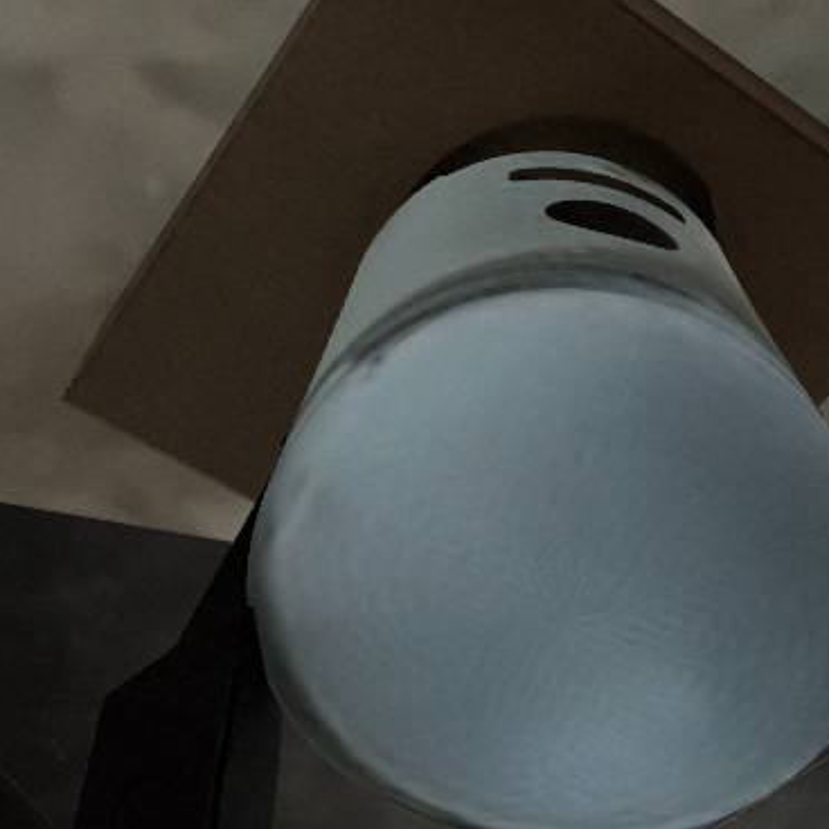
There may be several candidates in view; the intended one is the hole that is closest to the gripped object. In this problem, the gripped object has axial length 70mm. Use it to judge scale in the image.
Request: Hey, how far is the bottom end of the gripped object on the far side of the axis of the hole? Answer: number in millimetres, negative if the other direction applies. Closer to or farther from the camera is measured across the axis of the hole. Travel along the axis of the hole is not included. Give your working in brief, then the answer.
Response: Leading end at (537, 342), hole at (552, 285)
Gap along the axis ≈ 24.7 mm
Pushed straight in, it lands at (528, 265)
Its miss has a component of 23.3 px closer to the camera
Scale that way ≈ 5.52 px/mm
Offset = 23.3 / 5.52 = 4.2 mm
So: -4.2
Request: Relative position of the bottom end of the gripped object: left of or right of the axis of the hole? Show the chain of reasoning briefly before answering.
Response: Leading end at (537, 342), hole at (552, 285)
Gap along the axis ≈ 24.7 mm
Pushed straight in, it lands at (528, 265)
Its miss has a component of 20.7 px left
Scale that way ≈ 6.22 px/mm
Offset = 20.7 / 6.22 = 3.3 mm
So: Left
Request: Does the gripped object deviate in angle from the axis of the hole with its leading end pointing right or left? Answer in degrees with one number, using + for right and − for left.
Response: 0
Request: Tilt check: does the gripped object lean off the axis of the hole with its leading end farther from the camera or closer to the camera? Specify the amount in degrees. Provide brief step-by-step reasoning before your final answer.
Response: If it were straight, the gripped object would be seen about 30° from end-on
It's seen about 21° from end-on
Its back end leans 30 - 21 = 9° closer to the camera, so its leading end points farther from the camera
So: Farther, 9°
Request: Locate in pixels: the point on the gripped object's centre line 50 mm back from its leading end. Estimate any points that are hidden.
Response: (552, 517)
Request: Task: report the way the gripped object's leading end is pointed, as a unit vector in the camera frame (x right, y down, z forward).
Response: [0.02, -0.32, 0.95]
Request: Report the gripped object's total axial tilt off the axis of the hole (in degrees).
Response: 9°
